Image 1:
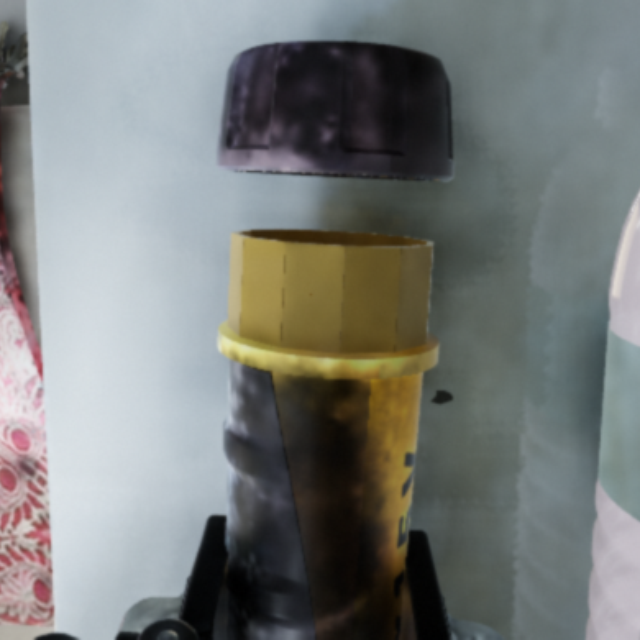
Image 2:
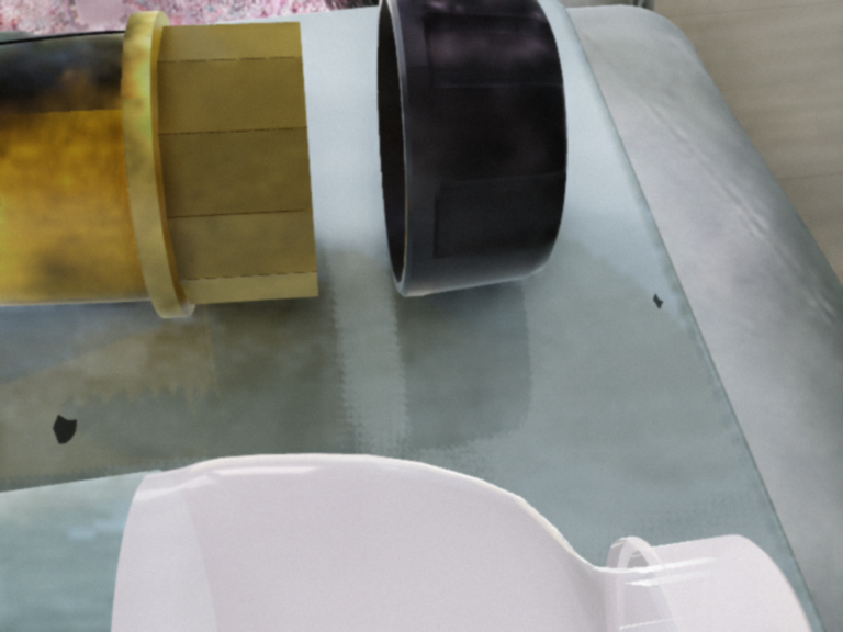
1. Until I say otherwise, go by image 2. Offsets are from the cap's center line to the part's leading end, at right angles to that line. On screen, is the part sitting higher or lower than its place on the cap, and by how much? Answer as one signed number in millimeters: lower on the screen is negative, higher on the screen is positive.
-2 mm
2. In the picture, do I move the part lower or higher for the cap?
Move it higher in the picture.
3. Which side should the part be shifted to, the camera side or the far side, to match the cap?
The camera side, 1 mm.
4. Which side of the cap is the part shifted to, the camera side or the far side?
The far side, 1 mm.
